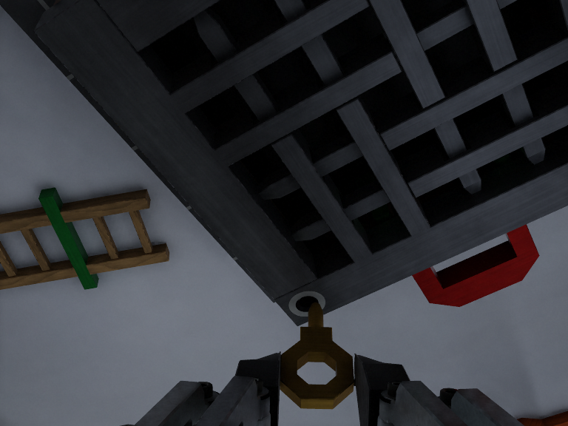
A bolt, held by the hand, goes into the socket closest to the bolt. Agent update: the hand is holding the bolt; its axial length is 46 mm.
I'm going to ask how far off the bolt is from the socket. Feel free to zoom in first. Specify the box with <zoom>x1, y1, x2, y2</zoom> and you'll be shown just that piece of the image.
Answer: <zoom>260, 280, 360, 380</zoom>
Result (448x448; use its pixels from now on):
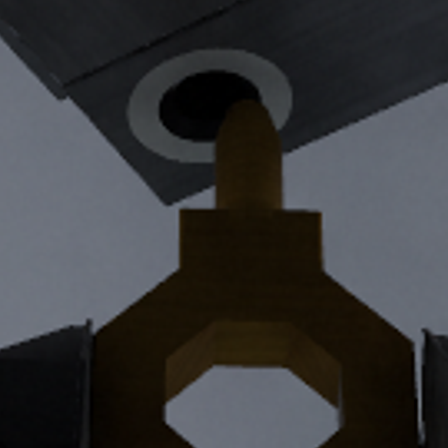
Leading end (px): (247, 111)
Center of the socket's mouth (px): (210, 106)
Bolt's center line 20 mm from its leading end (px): (250, 290)
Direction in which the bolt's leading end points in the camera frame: [0.03, -0.63, 0.77]
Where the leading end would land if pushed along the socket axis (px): (242, 83)
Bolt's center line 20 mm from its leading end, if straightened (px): (279, 289)
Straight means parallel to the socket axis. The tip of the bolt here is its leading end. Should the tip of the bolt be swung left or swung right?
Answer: It should be swung left.
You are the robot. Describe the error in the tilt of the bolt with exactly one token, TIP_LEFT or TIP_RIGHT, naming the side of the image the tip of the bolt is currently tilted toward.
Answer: TIP_RIGHT
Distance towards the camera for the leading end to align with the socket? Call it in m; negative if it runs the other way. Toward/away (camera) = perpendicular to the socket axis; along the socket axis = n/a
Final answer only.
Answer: -0.0023
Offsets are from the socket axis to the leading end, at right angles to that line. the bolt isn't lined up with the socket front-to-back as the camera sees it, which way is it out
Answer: forward, toward the camera
